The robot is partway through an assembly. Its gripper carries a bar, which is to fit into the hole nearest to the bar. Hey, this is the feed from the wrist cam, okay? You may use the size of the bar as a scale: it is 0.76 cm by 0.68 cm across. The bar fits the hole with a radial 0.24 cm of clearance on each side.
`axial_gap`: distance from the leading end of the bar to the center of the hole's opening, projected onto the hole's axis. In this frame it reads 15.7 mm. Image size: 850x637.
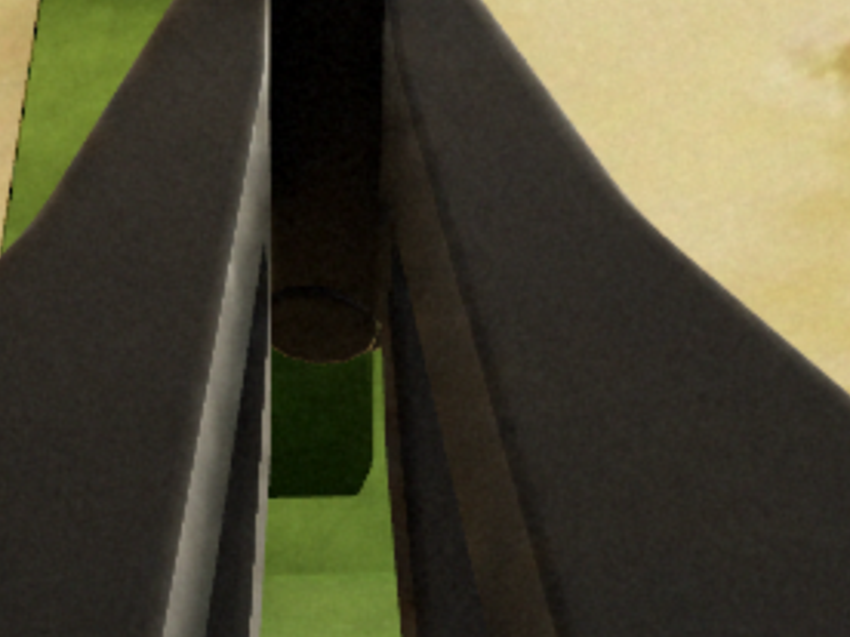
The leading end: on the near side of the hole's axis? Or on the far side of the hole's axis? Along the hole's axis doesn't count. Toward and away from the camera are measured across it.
near side

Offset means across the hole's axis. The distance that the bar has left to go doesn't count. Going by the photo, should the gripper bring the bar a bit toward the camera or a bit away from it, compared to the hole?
A bit away from the camera, 3 mm.

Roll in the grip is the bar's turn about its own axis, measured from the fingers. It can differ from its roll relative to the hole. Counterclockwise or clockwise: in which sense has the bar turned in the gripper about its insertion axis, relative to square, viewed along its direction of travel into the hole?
Clockwise

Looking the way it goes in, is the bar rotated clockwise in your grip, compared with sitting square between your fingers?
Yes

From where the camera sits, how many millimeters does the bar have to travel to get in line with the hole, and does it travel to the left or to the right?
4 mm, to the left

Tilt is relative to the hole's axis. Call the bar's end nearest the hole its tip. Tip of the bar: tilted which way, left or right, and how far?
4° to the left

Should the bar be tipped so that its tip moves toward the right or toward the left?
Its tip should move toward the right.

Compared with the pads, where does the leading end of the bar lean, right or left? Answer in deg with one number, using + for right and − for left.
1

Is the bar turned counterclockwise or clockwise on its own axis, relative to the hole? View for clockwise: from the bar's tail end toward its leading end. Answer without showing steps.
clockwise

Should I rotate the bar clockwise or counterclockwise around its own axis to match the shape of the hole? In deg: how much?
5° counterclockwise

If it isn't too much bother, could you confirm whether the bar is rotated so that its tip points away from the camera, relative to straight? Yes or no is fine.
No

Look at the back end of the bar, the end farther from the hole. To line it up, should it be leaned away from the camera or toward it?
Toward it
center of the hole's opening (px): (278, 408)
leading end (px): (331, 316)
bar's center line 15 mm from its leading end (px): (329, 150)
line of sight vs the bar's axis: 35°
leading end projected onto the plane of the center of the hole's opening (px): (348, 441)
